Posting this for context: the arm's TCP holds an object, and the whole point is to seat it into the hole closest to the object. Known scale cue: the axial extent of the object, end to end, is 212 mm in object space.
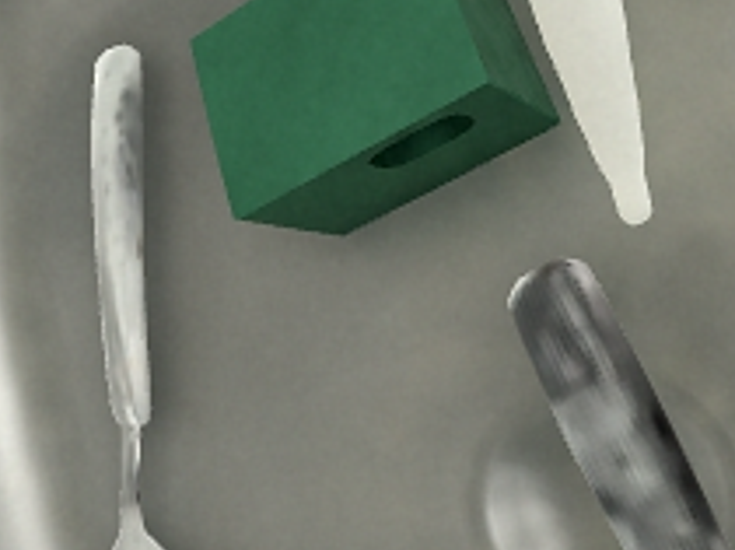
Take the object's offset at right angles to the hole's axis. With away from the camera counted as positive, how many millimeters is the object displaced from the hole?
-4 mm
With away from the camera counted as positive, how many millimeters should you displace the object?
4 mm
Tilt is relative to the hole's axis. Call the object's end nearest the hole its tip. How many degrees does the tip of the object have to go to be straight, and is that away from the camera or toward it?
7°, toward the camera
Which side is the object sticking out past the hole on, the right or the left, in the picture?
right
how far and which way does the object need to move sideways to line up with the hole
11 mm left
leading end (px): (540, 270)
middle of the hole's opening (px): (422, 142)
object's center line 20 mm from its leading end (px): (590, 375)
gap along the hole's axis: 31 mm
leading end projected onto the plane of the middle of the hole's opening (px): (476, 113)
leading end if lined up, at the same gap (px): (481, 297)
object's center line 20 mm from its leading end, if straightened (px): (586, 378)
